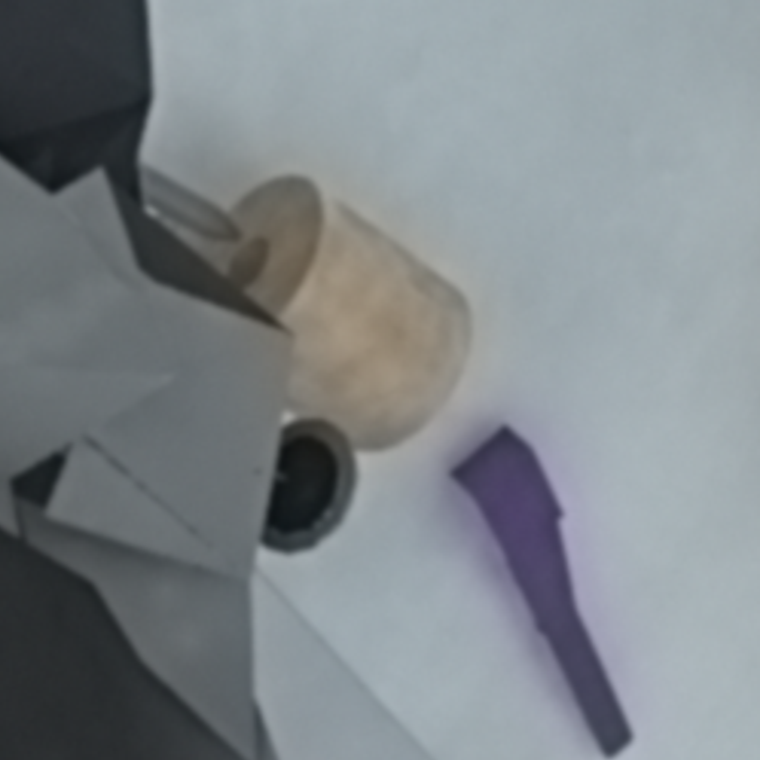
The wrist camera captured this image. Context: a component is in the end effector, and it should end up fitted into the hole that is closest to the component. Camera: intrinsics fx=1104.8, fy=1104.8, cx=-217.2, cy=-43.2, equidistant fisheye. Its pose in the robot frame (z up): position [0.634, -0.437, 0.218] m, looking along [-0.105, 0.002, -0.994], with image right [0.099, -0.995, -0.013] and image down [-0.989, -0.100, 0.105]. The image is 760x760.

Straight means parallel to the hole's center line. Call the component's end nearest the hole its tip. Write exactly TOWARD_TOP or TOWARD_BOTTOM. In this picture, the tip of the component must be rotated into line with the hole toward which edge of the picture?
TOWARD_BOTTOM

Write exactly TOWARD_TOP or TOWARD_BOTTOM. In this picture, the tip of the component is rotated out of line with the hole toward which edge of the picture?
TOWARD_TOP
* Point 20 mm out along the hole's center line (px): (163, 208)
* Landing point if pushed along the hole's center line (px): (252, 247)
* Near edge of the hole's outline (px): (261, 273)

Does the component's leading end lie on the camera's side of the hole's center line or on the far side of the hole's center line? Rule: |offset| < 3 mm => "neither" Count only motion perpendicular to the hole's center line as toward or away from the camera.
neither
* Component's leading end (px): (238, 238)

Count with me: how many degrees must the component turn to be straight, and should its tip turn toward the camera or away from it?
7 degrees, toward the camera.

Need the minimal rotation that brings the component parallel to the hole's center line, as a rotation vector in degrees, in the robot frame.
[-6, 3, -3]

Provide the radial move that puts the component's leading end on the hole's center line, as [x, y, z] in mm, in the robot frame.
[-2.4, 1.3, 2.2]
